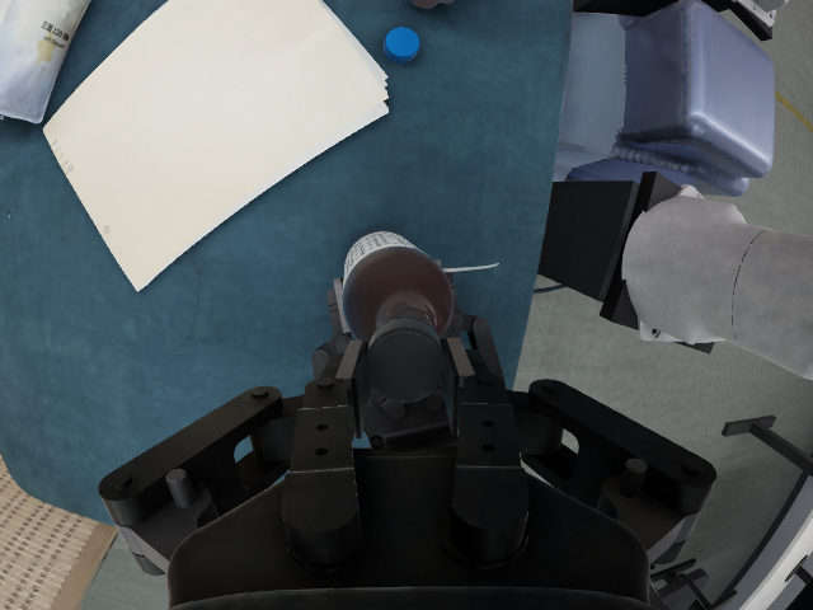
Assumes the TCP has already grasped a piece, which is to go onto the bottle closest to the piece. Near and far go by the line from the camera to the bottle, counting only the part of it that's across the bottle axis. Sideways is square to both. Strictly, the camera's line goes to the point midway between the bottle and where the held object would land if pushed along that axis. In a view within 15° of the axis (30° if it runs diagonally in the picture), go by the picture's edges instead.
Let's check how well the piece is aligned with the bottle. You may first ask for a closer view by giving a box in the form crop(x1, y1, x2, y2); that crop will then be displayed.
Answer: crop(330, 280, 460, 410)
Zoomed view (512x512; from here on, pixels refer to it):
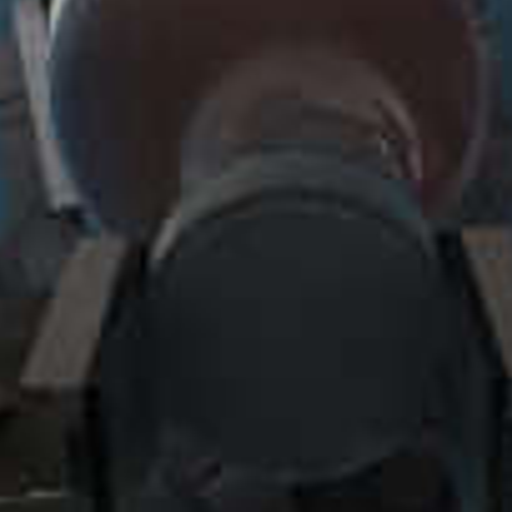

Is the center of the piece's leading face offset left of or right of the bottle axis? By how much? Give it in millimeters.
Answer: 5.9 mm left

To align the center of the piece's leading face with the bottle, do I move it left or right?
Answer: Right

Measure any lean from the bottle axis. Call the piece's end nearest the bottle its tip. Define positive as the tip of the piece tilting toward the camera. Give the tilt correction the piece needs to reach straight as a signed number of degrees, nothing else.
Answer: 7

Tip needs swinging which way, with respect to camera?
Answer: Toward the camera.

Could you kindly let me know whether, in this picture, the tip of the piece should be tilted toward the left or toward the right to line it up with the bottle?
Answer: The tip should be tilted toward the left.

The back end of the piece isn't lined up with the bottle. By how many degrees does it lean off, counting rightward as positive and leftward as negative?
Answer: -6°

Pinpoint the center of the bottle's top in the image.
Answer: (322, 204)

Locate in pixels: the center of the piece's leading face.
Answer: (296, 280)

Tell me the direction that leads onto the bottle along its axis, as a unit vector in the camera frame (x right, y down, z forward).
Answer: [-0.14, -0.26, 0.95]

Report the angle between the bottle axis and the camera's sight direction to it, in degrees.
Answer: 21

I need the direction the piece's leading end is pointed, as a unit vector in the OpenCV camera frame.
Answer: [0.00, -0.19, 0.98]

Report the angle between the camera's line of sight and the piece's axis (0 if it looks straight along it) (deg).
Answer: 18

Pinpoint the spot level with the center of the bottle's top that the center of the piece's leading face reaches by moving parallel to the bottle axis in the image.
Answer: (268, 208)

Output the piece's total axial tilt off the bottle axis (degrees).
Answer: 9
